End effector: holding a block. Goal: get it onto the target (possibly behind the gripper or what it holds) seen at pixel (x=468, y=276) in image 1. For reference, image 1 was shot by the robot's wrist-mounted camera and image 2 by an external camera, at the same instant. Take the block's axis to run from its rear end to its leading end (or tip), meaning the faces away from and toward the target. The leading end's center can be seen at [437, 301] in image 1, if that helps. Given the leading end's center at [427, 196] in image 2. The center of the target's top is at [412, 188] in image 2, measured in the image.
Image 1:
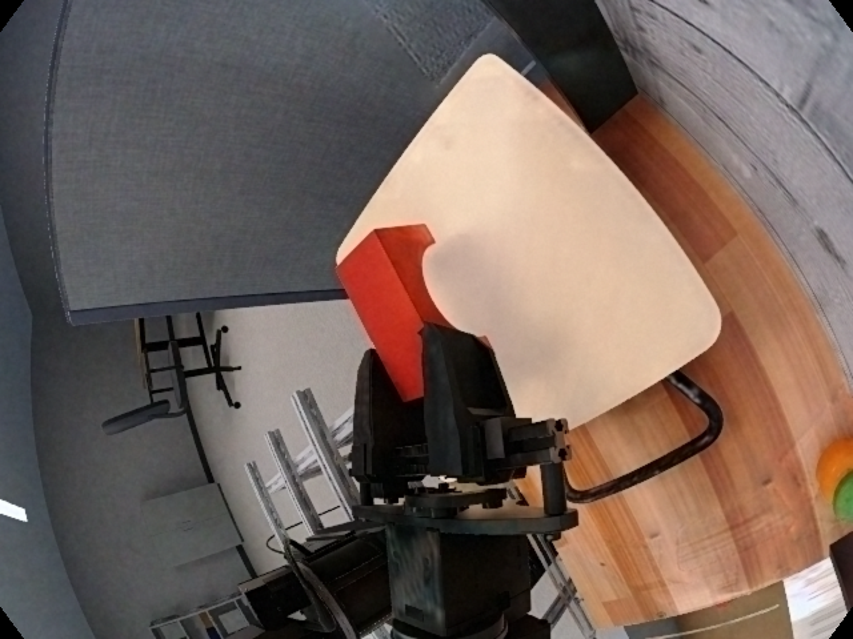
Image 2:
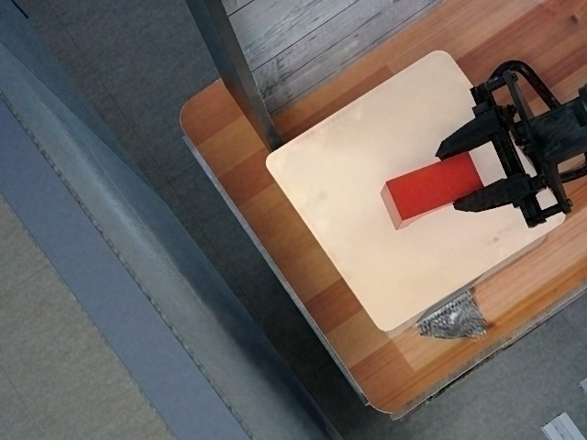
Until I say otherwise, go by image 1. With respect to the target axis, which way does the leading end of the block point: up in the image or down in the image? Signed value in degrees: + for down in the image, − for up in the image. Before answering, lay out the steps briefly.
Leading end at [437, 301]
30 mm back along its center line: [388, 321]
If it were straight, that would be at [383, 307]
The difference has a component of 15.0 px down in the image
At about 2.79 px/mm, that's 15.0 / 2.79 = 5.4 mm
Its rear end leans asin(5.4 / 30) = 10° that way, so its leading end points up in the image
=> -10
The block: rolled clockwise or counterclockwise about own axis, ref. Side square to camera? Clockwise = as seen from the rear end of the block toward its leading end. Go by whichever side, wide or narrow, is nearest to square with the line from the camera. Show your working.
Across its leading end, its midline runs from [404, 240] to [470, 365]
Square to the camera, that would run from [410, 236] to [464, 367]
So it's rolled about 7° counterclockwise
=> Counterclockwise
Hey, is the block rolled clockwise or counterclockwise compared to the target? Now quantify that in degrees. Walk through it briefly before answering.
Across its leading end, its midline runs from [404, 240] to [470, 365]
Matched to the target, that would run from [397, 247] to [479, 360]
So it's rolled about 10° clockwise
=> Clockwise, 10°
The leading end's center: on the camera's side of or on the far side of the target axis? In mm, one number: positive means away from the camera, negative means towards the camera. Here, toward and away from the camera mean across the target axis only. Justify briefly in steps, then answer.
Image 1: leading end at [437, 301], target at [468, 276]
Image 2: leading end at [427, 196], target at [412, 188]
Let g be the gap along the axis, d the offset away from image 1's camera, and s the offset downward in image 1
s ≈ 10.1 mm
In image 1 it looks 12.9 mm out along the axis: 0.58 g + 0.81 d - 0.05 s = 12.9
In image 2 it looks -6.3 mm out along the axis: 0.21 g - 0.98 d - 0.02 s = -6.3
Solving: g = 11.1 mm, d = 8.6 mm
=> 8.6
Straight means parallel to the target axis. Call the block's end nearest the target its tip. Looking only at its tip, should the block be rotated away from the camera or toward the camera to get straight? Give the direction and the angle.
Toward the camera, 4°
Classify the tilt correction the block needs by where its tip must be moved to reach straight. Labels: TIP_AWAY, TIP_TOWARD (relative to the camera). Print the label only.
TIP_TOWARD
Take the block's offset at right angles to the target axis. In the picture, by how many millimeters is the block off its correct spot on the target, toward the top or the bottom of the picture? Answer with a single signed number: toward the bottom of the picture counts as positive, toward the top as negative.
+10.1 mm
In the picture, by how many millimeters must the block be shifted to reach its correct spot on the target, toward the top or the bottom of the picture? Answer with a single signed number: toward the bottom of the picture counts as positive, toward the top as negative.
-10.1 mm
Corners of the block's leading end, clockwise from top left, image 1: [385, 256], [426, 222], [497, 354], [447, 374]
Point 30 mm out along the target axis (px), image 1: [420, 276]
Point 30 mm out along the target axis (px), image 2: [412, 178]
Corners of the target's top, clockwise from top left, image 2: [260, 158], [446, 41], [570, 218], [377, 341]
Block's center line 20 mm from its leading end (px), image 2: [433, 189]
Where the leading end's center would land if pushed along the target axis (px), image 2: [427, 200]
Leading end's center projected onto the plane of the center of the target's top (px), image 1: [453, 300]
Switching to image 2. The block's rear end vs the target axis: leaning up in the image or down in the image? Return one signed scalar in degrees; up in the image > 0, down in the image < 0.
3
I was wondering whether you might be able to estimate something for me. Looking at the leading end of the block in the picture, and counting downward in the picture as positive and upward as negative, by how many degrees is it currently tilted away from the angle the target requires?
+3°
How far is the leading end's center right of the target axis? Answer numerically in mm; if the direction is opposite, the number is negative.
9.9
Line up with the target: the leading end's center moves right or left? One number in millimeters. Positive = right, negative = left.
-9.9
